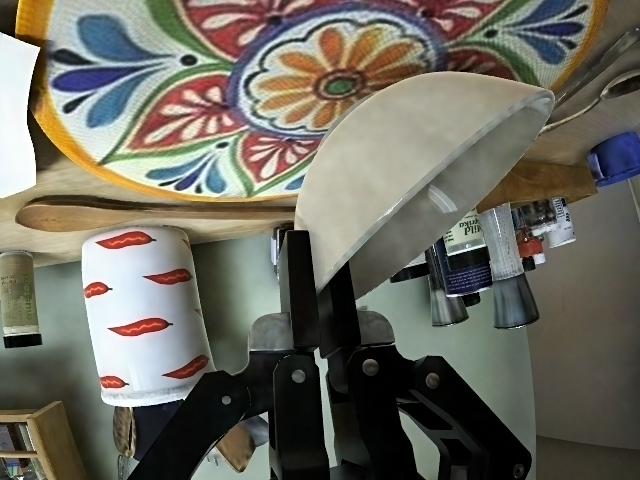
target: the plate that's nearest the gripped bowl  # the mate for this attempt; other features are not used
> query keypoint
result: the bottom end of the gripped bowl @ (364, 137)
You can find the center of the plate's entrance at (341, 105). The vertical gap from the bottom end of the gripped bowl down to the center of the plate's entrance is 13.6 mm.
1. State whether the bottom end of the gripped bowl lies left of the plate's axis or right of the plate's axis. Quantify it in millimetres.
Right, 6.3 mm
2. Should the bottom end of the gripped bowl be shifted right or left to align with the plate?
Left
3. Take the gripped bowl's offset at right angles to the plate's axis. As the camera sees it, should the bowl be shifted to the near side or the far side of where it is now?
the near side
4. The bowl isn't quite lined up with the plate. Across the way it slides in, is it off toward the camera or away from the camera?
away
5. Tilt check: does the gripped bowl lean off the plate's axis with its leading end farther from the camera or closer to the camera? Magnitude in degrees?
Farther, 4.9°
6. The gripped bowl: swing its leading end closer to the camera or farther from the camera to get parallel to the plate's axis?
Closer
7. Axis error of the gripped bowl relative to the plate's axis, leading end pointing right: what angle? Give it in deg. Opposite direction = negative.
-24.9
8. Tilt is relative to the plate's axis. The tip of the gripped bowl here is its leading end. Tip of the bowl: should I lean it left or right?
Right.
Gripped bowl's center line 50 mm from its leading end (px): (434, 214)
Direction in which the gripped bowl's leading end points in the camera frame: [-0.57, -0.77, 0.30]
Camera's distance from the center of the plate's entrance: 15.4 cm
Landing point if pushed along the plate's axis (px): (357, 114)
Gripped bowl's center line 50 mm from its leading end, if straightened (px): (391, 237)
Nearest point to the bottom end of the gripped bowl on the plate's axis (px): (348, 130)
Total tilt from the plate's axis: 25.3°
